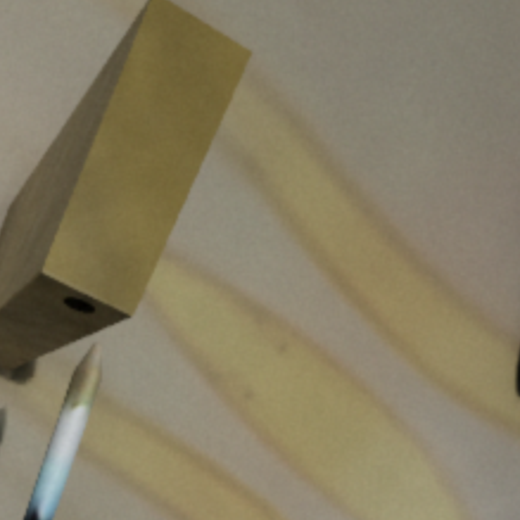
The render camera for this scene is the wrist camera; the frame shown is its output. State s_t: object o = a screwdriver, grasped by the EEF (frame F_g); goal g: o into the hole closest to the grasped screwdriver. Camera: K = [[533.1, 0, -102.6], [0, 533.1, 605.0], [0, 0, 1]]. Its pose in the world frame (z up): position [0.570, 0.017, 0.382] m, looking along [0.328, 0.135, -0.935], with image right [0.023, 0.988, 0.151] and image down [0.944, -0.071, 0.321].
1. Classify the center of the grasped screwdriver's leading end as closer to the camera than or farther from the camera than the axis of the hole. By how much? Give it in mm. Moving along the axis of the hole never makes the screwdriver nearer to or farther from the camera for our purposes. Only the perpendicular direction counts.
7.8 mm closer
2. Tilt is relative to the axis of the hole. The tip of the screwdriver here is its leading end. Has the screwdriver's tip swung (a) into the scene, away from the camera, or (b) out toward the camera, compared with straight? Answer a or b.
a
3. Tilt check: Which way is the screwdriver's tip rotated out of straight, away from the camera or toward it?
The tip is rotated 8° away from the camera.
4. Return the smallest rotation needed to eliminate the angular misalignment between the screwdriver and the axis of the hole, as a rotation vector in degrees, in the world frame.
[4, 9, -3]
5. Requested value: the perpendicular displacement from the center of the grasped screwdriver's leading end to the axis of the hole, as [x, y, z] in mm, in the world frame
[-1.2, -2.9, -9.6]
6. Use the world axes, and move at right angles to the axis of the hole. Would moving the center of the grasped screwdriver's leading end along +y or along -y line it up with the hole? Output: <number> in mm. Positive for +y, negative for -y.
-2.9
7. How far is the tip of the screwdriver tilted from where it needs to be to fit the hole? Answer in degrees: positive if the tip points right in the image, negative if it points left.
-6°
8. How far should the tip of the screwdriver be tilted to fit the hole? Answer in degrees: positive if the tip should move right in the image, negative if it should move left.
+6°
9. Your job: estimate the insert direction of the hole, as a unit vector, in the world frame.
[-0.92, 0.38, 0.00]
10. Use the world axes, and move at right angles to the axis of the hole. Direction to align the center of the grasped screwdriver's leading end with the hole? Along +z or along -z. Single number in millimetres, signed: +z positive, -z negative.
-9.6
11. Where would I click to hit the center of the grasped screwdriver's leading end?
(98, 343)
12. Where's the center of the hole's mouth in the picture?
(79, 305)
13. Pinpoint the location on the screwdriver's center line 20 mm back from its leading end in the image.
(65, 445)
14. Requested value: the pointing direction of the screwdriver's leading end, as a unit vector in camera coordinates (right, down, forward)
[0.28, -0.95, -0.11]
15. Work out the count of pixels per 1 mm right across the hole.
4.9
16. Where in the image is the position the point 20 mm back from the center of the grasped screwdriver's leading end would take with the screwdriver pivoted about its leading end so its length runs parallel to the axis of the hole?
(54, 444)
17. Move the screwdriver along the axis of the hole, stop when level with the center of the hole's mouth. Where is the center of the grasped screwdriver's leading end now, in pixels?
(116, 302)
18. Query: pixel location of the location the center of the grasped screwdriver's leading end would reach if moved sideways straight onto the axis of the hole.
(63, 343)
